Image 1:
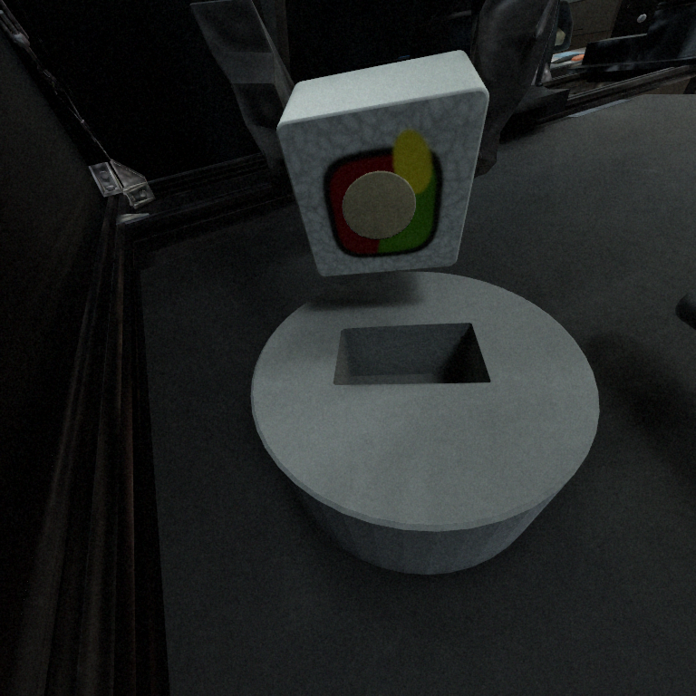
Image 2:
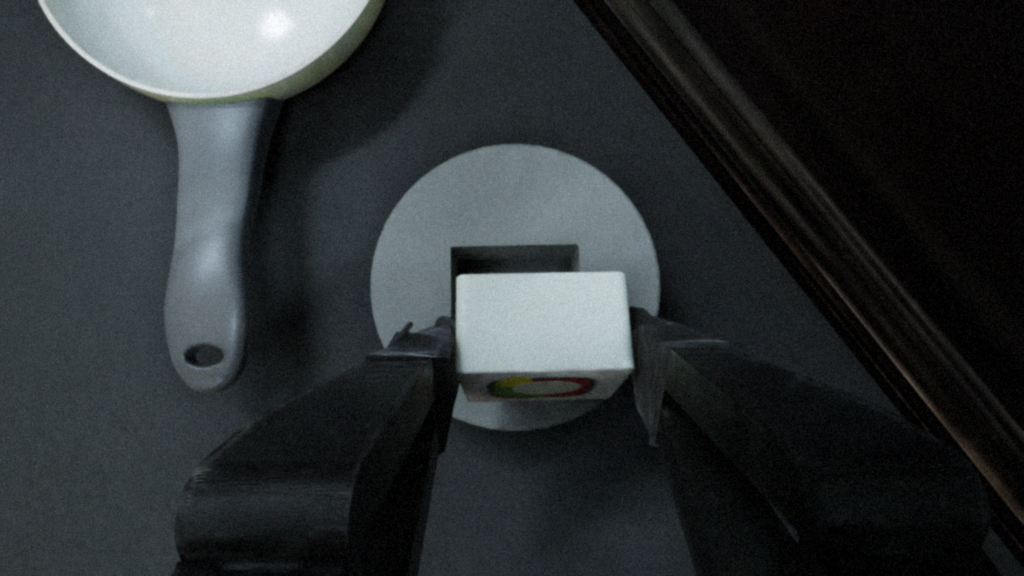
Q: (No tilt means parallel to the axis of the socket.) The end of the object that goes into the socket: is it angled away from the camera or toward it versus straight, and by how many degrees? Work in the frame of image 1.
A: Away from the camera, 12°

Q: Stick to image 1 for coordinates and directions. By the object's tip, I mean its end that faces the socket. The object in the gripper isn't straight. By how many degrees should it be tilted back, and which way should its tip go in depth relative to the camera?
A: 12°, tip toward the camera

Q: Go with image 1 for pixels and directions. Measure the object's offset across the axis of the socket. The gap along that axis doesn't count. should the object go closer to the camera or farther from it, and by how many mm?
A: closer to the camera, 23.7 mm

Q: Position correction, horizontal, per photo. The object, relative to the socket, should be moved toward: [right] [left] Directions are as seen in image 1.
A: Right
